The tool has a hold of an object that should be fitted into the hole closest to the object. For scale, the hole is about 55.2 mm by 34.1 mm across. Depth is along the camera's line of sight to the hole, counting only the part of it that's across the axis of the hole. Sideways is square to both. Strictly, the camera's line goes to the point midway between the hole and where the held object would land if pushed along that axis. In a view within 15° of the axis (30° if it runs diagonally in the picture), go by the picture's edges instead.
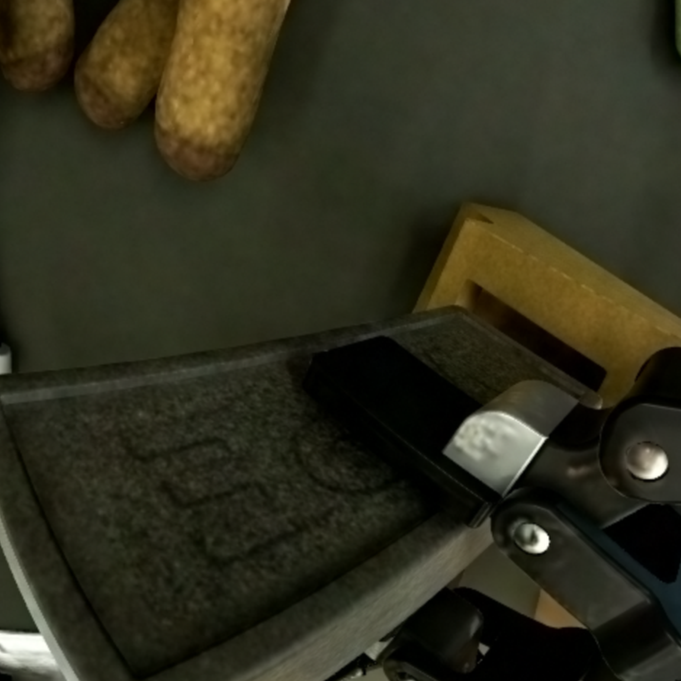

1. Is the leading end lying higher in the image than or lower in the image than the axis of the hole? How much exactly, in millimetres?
Lower, 6.0 mm

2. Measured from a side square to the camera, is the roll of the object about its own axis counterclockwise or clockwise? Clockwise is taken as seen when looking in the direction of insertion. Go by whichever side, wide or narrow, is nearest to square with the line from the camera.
Counterclockwise

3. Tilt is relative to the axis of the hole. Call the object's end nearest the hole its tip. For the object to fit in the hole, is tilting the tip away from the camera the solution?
No

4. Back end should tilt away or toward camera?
away

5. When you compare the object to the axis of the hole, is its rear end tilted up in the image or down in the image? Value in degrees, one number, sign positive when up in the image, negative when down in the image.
-9

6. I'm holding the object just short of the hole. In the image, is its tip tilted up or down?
Up

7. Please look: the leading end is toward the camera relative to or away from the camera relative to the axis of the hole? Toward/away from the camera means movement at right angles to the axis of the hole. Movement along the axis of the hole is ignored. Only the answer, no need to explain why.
Toward

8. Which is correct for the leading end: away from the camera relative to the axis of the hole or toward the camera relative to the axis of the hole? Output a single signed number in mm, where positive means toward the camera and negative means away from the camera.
4.1

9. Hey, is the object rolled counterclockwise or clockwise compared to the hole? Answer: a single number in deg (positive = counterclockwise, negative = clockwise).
-1
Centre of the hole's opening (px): [508, 368]
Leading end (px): [509, 389]
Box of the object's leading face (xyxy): [427, 303, 606, 473]
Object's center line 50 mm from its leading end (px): [397, 448]
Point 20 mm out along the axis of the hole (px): [469, 375]
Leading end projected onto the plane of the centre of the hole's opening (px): [524, 385]
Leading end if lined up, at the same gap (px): [493, 371]
